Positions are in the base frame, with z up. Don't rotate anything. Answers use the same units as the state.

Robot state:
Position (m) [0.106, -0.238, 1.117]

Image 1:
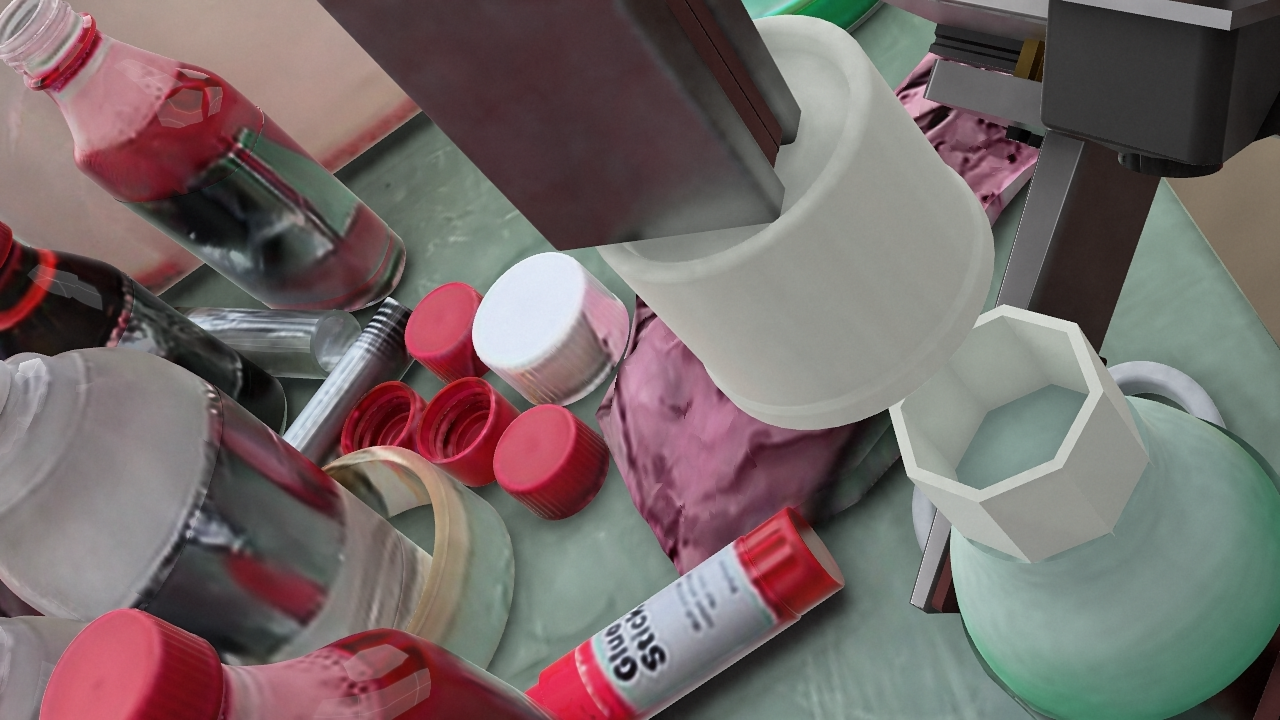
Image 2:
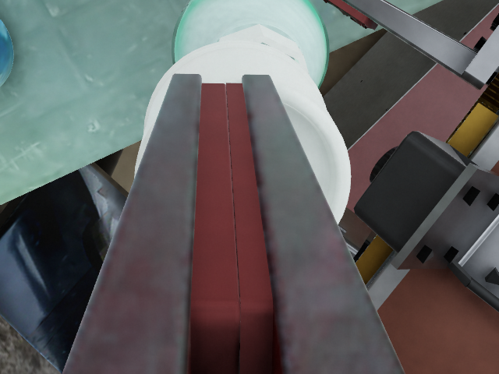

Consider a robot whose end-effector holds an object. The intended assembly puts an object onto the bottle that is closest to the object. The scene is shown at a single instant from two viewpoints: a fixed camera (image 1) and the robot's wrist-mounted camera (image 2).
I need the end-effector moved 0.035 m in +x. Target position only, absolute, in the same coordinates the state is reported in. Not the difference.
[0.141, -0.238, 1.117]
